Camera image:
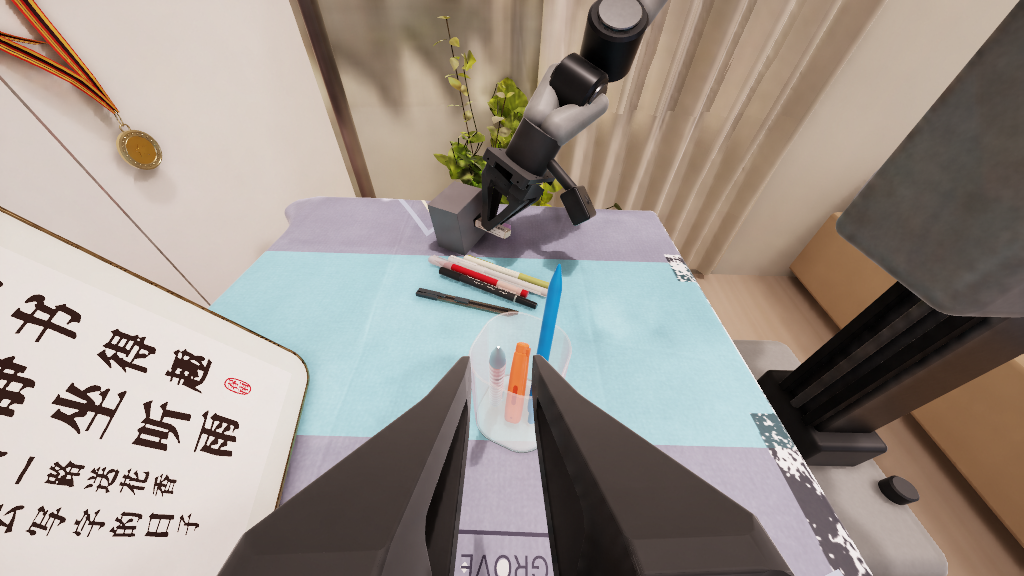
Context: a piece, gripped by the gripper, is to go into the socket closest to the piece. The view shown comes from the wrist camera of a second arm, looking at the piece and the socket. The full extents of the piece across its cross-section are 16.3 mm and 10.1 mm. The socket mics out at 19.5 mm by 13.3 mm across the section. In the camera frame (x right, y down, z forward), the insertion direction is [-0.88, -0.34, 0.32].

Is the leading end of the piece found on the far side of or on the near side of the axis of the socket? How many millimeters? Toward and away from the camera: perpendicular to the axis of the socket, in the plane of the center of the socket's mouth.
Hard to tell from this view: somewhere between 4.0 mm to the near side and 9.0 mm to the far side. I'd look again from closer, or from another side.
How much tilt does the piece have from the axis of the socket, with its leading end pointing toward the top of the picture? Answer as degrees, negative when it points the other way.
5
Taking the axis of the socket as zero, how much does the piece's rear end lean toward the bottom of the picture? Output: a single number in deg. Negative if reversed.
5
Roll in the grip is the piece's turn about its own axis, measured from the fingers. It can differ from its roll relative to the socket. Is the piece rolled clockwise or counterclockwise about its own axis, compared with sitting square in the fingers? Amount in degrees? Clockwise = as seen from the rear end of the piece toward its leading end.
Unclear from this view: somewhere between 10 degrees clockwise and 31 degrees counterclockwise. A closer look or another angle would help.
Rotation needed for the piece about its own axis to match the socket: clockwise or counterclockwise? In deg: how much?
Hard to tell from this view: somewhere between 8 degrees counterclockwise and 49 degrees counterclockwise. A closer look or another angle would help.
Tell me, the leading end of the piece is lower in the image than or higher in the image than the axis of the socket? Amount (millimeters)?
1.5 mm lower
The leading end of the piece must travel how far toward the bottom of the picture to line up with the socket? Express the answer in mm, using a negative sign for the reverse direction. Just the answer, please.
-1.5
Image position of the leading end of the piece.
(478, 221)
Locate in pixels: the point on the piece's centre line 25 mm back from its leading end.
(492, 227)
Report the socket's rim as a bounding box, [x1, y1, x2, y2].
[473, 212, 481, 227]
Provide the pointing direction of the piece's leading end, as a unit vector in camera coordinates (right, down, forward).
[-0.86, -0.42, 0.29]
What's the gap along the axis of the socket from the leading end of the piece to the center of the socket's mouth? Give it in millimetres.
1.5 mm
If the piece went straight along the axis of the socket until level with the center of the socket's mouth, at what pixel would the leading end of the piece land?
(477, 220)
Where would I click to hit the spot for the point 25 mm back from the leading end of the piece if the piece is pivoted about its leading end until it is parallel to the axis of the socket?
(493, 226)
